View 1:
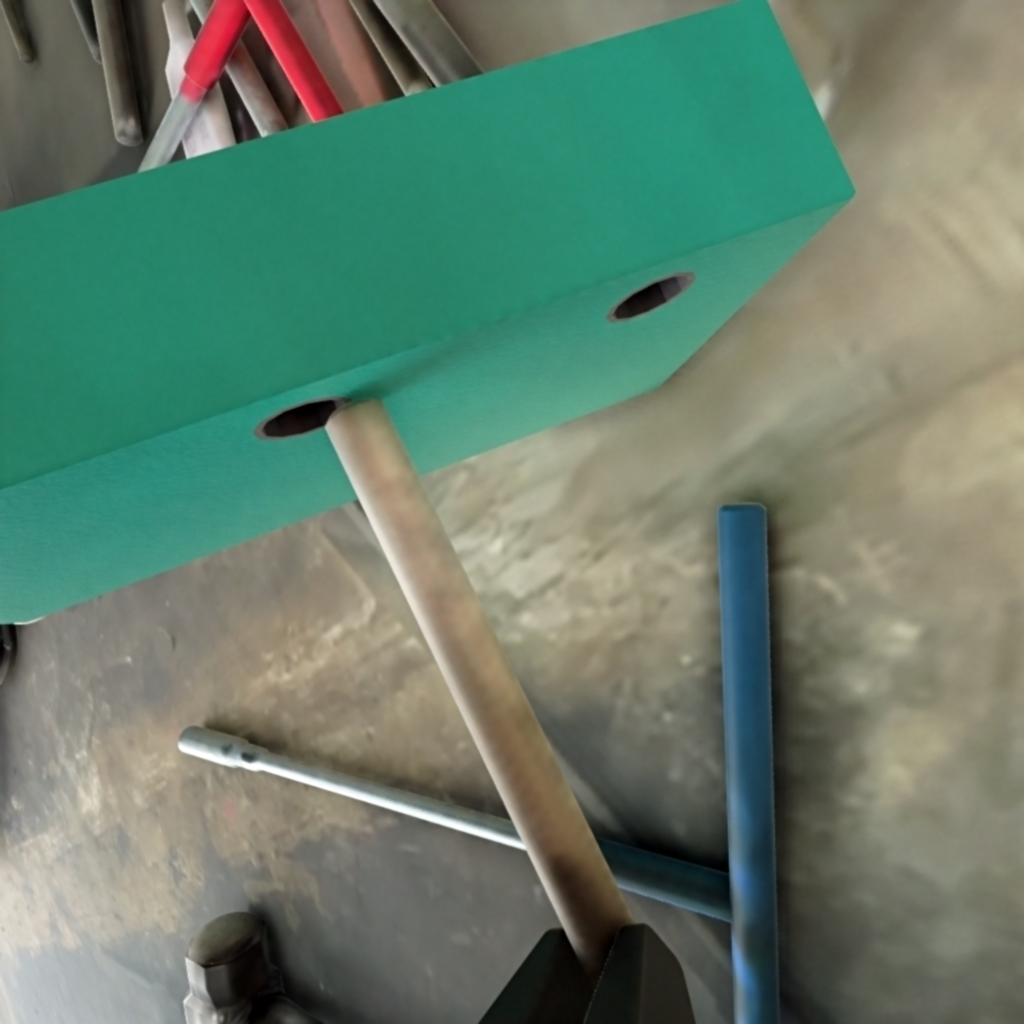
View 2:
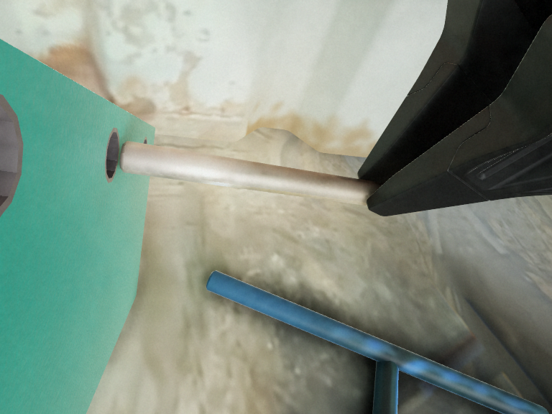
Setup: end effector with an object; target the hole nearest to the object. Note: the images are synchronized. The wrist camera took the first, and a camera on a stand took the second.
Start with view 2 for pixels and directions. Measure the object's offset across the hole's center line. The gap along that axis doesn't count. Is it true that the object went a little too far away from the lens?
Yes
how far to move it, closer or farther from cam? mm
closer, 7 mm
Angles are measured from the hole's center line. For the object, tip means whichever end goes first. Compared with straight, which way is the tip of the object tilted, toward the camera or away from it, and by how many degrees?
Toward the camera, 4°
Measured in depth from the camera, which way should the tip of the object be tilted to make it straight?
Away from the camera
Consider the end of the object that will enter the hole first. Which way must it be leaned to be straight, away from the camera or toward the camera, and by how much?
Away from the camera, 4°
